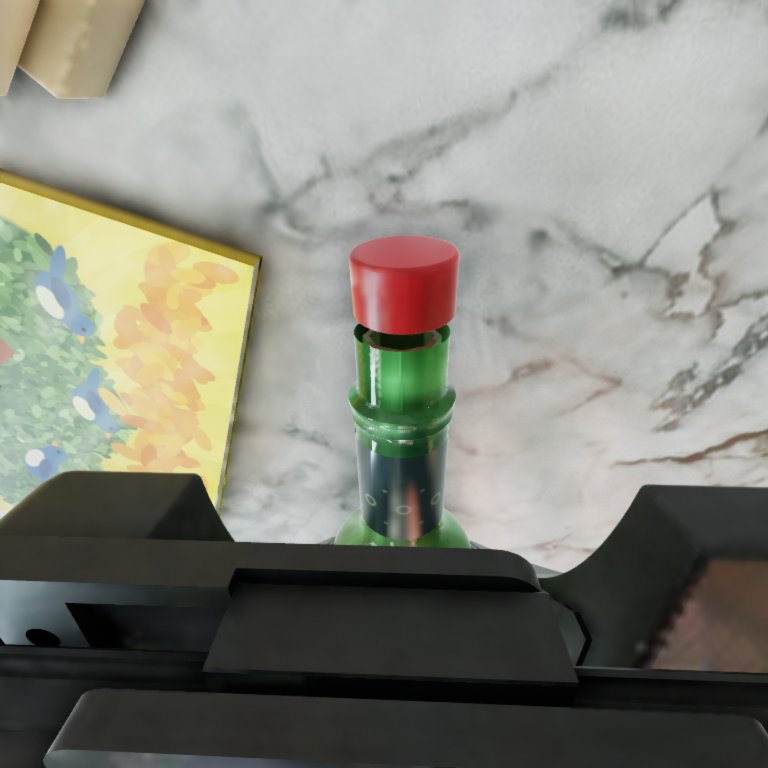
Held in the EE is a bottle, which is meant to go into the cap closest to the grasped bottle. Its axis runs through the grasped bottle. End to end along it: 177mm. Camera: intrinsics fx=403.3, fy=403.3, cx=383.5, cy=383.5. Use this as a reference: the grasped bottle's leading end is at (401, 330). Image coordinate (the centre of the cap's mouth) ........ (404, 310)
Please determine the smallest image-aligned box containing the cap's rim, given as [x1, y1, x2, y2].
[355, 291, 454, 333]
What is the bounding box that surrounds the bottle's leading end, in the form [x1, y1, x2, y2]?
[354, 312, 450, 351]
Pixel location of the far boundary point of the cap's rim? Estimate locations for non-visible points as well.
(403, 291)
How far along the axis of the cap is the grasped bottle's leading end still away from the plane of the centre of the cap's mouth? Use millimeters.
3.9 mm
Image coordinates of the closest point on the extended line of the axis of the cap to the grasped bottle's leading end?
(404, 325)
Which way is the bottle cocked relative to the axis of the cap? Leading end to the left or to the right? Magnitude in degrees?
right, 0.6°
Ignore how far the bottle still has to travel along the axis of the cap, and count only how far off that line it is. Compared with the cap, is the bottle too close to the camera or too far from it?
Too close
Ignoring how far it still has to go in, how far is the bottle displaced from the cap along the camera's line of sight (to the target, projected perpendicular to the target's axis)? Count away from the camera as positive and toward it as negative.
-2.1 mm
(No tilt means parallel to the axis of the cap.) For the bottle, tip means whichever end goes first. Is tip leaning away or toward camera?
away
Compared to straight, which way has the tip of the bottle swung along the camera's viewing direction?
Away from the camera
